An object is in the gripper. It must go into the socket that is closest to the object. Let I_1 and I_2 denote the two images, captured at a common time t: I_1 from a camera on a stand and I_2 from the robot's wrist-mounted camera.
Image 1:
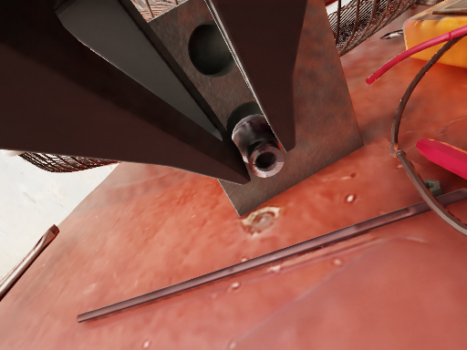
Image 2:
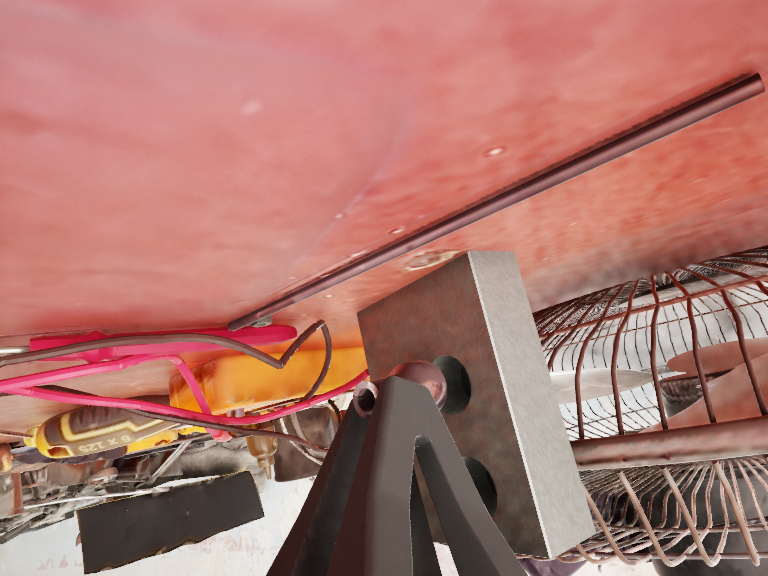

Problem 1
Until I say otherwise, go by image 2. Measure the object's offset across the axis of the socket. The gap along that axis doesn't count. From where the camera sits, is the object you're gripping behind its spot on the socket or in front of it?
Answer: In front

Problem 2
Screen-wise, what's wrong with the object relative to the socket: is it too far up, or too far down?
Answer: It's too far up on the screen.

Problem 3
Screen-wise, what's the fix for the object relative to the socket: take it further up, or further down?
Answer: Take it further down on the screen.

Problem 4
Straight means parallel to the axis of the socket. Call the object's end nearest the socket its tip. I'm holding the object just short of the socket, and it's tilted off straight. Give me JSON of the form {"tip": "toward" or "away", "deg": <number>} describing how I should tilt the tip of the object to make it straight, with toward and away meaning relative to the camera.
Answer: {"tip": "toward", "deg": 11}
